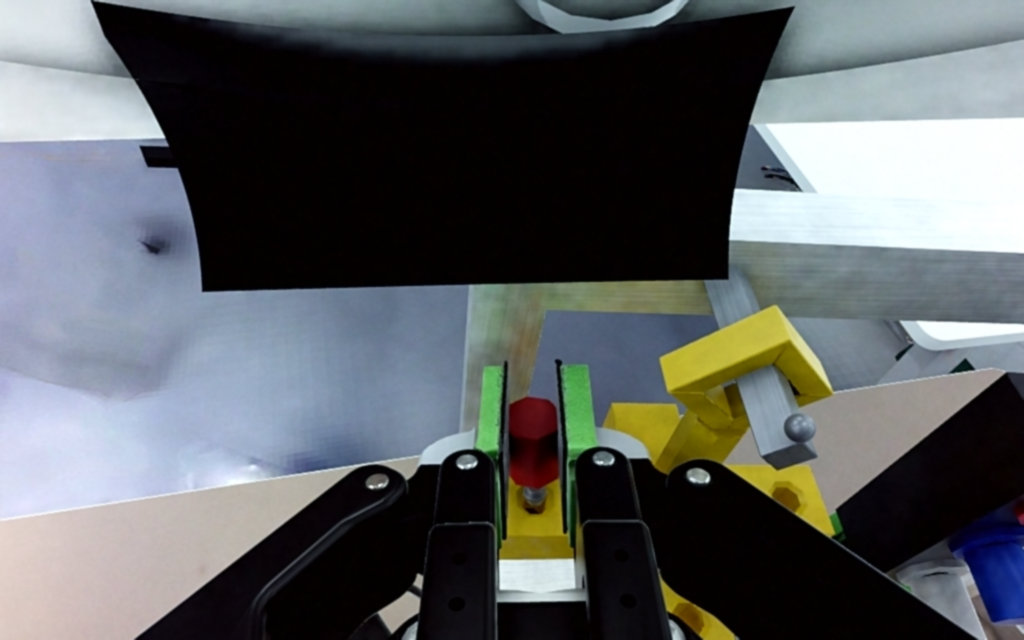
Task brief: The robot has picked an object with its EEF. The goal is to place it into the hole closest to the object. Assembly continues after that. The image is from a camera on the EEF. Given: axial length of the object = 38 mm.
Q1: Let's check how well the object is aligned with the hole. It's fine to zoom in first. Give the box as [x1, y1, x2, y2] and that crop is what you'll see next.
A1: [480, 430, 590, 540]
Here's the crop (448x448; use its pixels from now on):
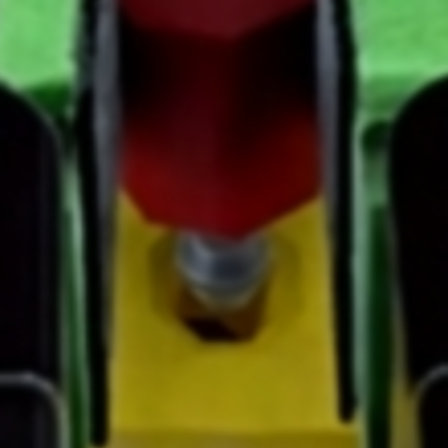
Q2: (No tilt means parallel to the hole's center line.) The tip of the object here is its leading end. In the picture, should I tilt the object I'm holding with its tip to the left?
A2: Yes
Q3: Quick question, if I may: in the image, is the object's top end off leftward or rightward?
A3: It is off 12° leftward.
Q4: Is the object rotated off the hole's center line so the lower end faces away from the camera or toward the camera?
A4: Toward
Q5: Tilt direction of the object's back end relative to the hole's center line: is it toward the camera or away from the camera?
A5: Away
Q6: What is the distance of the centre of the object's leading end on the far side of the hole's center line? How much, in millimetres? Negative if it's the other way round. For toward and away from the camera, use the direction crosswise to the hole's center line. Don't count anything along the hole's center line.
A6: -2
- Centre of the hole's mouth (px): (225, 278)
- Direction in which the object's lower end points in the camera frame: [0.05, 0.79, 0.61]
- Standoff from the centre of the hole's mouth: 2 mm
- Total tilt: 15°
